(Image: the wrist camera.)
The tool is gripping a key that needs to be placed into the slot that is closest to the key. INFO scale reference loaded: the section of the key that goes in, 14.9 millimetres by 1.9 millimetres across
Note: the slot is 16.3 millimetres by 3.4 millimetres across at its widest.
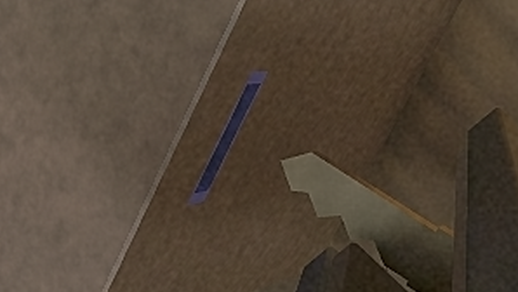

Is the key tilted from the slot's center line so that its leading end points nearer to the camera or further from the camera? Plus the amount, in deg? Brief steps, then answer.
Leading end at [284, 158]
20 mm back along its center line: [418, 248]
If it were straight, that would be at [415, 248]
The difference has a component of 2.6 px further from the camera
At about 2.02 px/mm, that's 2.6 / 2.02 = 1.3 mm
Its tail end leans asin(1.3 / 20) = 4° that way, so its leading end points nearer to the camera
Answer: nearer, 4 deg
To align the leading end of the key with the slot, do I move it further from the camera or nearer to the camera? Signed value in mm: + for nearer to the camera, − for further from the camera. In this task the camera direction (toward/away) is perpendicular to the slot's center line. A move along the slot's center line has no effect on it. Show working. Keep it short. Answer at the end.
Leading end at [284, 158], slot at [227, 138]
Gap along the axis ≈ 9.5 mm
Pushed straight in, it lands at [226, 118]
Its miss has a component of 12.2 px nearer to the camera
Scale that way ≈ 3.28 px/mm
Offset = 12.2 / 3.28 = 3.7 mm
Answer: -3.7
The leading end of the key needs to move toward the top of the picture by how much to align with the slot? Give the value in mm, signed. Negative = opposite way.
-2.1
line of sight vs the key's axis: 72 deg
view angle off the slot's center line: 66 deg
